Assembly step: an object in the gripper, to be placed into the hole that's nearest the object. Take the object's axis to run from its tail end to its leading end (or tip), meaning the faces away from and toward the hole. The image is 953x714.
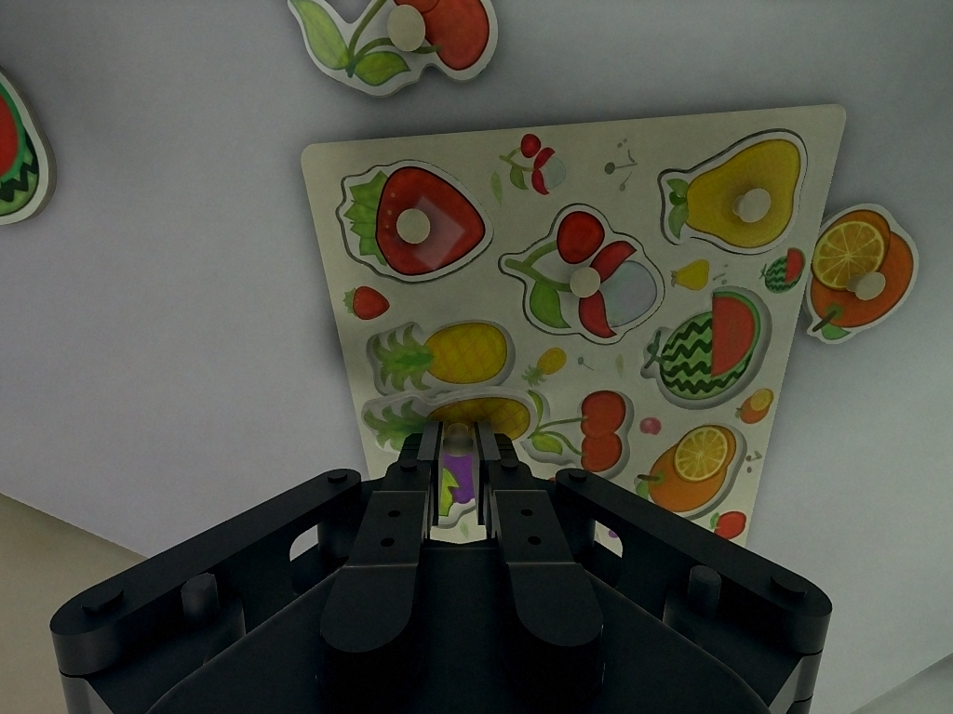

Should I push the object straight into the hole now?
No. Swing the object's tail end 23° towards the camera, pivoting on its leading end. Move the object 4.1 mm left and 9.8 mm towards the camera. Then push it straight in.
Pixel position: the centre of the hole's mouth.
[442, 361]
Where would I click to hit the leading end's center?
[452, 417]
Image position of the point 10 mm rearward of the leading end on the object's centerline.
[451, 438]
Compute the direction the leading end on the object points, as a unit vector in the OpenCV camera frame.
[-0.03, -0.70, 0.71]
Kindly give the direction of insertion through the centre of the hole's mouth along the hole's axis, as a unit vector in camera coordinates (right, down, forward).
[-0.07, -0.36, 0.93]
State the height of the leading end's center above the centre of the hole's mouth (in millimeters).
35.9 mm
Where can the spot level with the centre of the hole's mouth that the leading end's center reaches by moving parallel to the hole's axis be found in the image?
[451, 380]
